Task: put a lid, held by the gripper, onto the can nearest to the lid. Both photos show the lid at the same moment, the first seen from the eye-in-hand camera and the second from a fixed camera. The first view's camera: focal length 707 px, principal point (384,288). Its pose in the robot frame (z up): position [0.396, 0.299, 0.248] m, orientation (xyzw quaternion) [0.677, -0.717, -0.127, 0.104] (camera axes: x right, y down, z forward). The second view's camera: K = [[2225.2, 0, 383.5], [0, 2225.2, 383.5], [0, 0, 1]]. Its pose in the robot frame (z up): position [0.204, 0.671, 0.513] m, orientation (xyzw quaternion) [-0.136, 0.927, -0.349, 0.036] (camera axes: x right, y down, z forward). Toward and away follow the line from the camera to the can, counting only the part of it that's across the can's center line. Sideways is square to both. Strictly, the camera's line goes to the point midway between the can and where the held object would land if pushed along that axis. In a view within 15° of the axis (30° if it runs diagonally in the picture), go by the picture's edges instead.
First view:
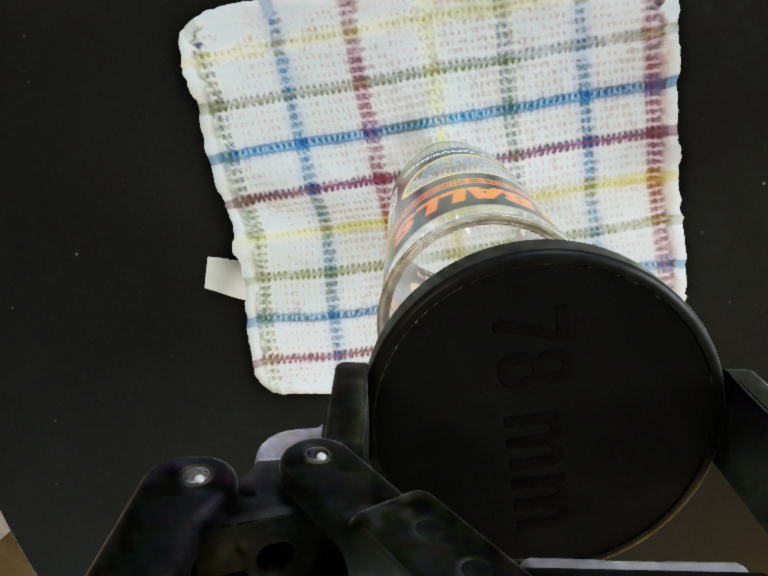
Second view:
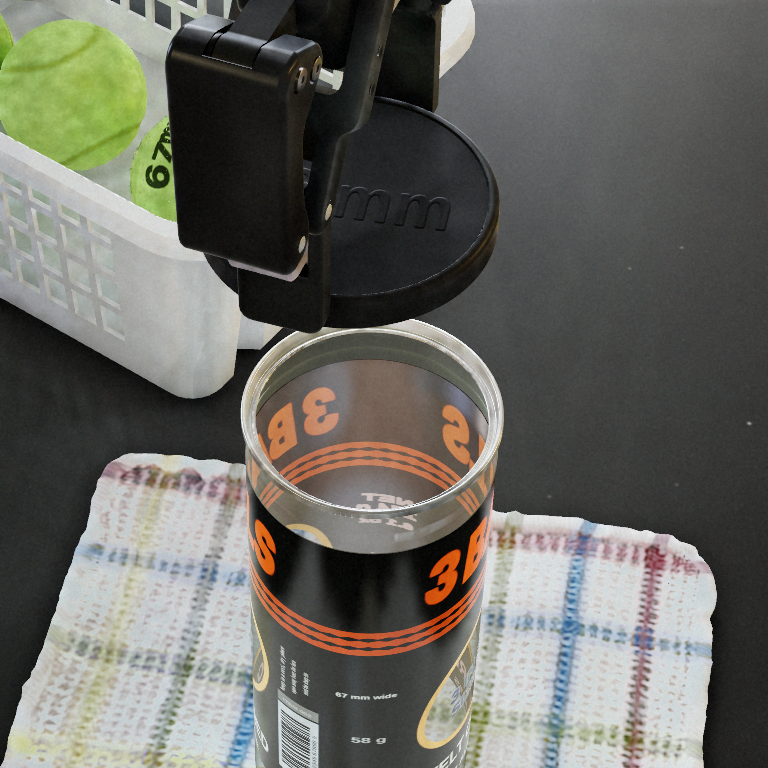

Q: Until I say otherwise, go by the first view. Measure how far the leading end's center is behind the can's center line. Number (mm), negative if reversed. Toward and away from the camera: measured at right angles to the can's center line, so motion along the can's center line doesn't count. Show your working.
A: The first view: leading end at (534,405), can at (490,325)
The second view: leading end at (347,218), can at (372,409)
Let g be the gap along the axis, d the offset away from the first view's camera, and s the offset to the right in the first view
s ≈ 4.3 mm
In the first view it looks 20.3 mm out along the axis: 0.39 g + 0.92 d - 0.02 s = 20.3
In the second view it looks 49.6 mm out along the axis: 0.65 g + 0.03 d + 0.76 s = 49.6
Solving: g = 71.7 mm, d = -8.2 mm
Final answer: -8.2

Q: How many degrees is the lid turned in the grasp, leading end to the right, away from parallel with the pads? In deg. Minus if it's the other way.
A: 0

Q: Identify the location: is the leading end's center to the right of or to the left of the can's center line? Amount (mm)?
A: right, 4.3 mm
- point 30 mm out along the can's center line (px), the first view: (502,364)
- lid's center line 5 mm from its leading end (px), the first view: (538,416)
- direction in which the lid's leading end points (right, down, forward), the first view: [0.02, -0.32, 0.95]
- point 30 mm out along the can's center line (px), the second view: (375,338)
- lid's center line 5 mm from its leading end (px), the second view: (347,204)
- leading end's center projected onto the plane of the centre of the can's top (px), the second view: (343,397)
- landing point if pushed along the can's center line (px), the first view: (495,299)

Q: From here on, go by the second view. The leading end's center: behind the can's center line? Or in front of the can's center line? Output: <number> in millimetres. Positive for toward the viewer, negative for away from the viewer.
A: -4.1

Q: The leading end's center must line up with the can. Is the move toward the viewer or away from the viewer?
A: toward
